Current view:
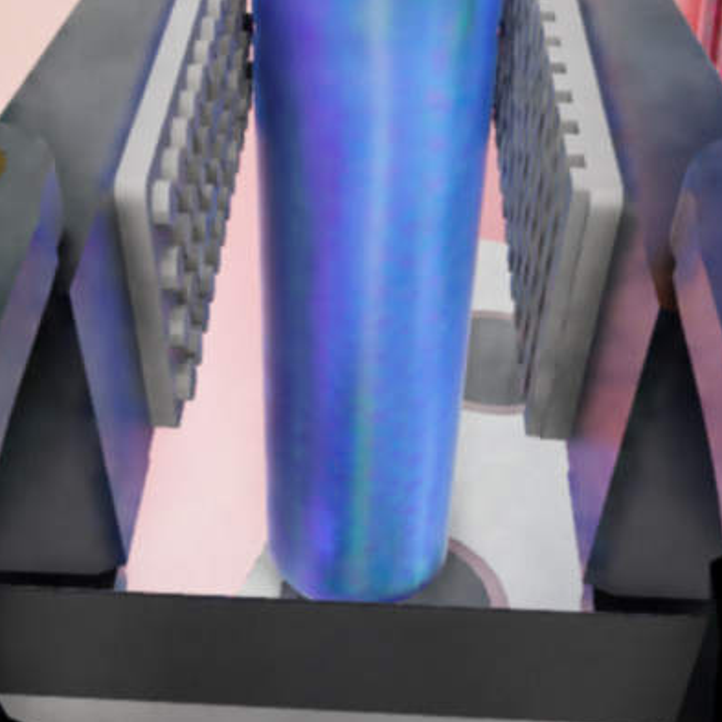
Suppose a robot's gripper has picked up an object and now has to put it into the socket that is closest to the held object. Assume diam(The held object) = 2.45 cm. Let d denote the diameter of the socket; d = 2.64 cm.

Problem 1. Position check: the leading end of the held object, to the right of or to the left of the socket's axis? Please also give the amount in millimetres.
Left, 5.5 mm
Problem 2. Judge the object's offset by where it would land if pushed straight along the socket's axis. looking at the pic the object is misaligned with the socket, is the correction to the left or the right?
to the right
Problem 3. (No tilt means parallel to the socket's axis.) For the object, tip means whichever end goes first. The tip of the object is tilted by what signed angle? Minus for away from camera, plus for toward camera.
+4°
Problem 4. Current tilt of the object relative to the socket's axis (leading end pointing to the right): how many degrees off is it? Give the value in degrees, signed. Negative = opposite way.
1
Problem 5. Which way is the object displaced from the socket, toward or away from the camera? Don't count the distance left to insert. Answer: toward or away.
away
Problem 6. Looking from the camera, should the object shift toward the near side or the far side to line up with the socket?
Near side
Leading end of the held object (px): (356, 555)
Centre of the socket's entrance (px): (393, 603)
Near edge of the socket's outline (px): (389, 681)
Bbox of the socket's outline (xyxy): [295, 534, 491, 682]
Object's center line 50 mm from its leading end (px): (368, 220)
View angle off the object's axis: 48 degrees
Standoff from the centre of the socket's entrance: 2.2 mm
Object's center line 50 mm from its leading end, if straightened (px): (373, 235)
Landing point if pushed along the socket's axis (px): (356, 566)
